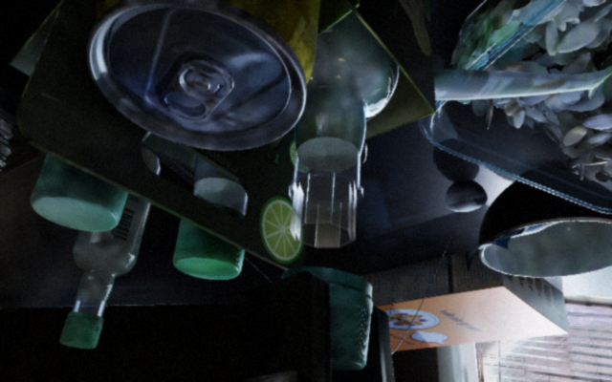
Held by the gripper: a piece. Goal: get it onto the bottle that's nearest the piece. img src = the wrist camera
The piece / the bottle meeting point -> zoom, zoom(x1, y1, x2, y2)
zoom(200, 160, 390, 350)
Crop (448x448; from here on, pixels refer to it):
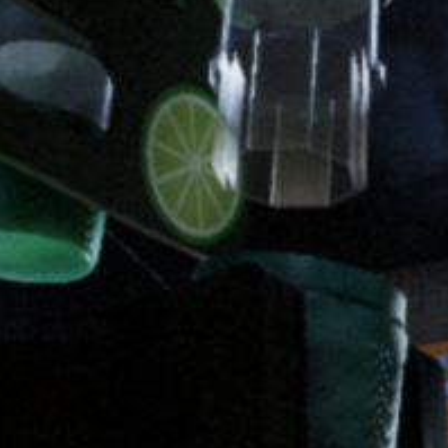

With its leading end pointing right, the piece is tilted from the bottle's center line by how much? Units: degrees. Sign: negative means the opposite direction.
4

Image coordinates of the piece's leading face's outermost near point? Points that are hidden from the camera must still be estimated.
[301, 254]

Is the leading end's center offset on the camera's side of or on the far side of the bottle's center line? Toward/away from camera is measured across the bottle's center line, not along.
camera's side

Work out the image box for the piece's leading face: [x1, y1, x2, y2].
[193, 251, 406, 321]

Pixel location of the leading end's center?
[298, 288]

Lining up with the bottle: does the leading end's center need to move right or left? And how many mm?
left, 2.0 mm

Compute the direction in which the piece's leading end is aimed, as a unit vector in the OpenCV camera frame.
[0.15, -0.88, 0.46]

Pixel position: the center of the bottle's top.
[289, 178]

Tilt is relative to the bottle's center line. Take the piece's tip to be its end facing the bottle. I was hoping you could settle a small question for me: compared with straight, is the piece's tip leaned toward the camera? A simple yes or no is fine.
Yes

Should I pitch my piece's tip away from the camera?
Yes.

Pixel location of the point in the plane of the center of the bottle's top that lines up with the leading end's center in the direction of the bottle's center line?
[306, 145]
